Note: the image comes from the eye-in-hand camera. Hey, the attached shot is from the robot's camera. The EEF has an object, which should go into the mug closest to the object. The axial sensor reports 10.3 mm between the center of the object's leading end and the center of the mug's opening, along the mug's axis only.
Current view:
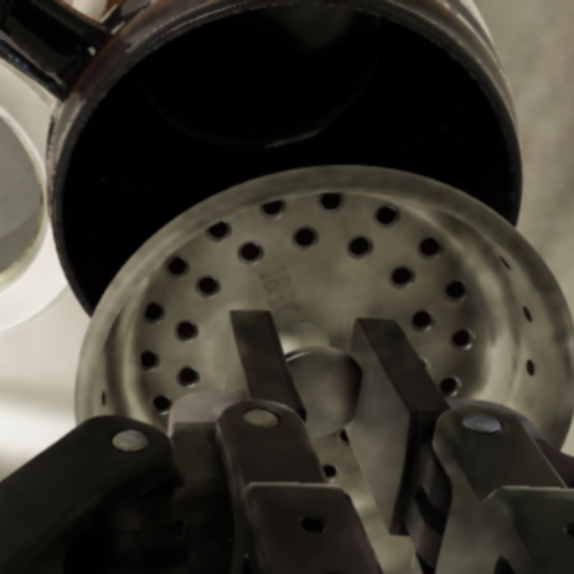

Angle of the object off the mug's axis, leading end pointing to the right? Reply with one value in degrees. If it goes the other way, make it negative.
-3
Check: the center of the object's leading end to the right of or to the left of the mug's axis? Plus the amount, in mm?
Right, 0.4 mm
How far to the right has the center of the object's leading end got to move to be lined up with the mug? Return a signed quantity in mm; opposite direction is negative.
-0.4
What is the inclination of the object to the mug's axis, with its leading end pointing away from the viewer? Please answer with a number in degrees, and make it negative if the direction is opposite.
12
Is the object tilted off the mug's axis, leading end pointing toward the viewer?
No
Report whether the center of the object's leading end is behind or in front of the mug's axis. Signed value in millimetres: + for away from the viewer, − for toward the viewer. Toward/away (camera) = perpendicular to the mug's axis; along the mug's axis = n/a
20.1
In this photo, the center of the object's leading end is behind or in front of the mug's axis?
Behind
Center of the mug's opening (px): (281, 228)
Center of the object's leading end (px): (302, 347)
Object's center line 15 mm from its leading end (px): (313, 388)
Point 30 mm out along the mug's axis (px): (297, 333)
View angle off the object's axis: 30 deg
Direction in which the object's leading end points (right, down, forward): [0.05, -0.49, 0.87]
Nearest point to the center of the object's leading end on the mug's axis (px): (286, 261)
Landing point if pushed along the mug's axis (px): (296, 312)
